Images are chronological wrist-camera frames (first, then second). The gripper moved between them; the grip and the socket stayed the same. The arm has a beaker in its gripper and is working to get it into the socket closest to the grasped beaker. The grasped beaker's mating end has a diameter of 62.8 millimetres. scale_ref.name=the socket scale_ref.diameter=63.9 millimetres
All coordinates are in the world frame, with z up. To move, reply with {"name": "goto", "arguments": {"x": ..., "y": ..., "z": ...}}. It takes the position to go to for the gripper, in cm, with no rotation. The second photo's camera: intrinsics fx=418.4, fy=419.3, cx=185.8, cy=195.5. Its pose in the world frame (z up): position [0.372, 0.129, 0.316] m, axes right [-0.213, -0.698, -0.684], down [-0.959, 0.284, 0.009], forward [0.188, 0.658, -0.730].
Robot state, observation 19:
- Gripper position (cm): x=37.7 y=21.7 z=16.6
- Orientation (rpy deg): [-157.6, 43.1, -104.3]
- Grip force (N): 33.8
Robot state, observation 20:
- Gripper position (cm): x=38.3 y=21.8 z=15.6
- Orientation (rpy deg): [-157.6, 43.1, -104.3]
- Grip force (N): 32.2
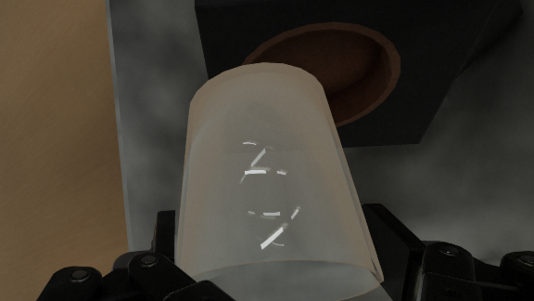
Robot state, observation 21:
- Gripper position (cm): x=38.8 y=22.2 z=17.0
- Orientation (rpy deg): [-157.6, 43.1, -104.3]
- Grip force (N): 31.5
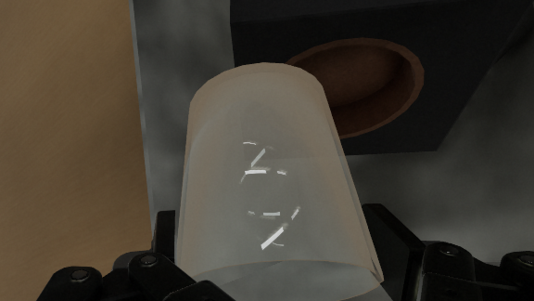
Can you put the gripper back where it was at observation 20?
{"name": "goto", "arguments": {"x": 38.3, "y": 21.8, "z": 15.6}}
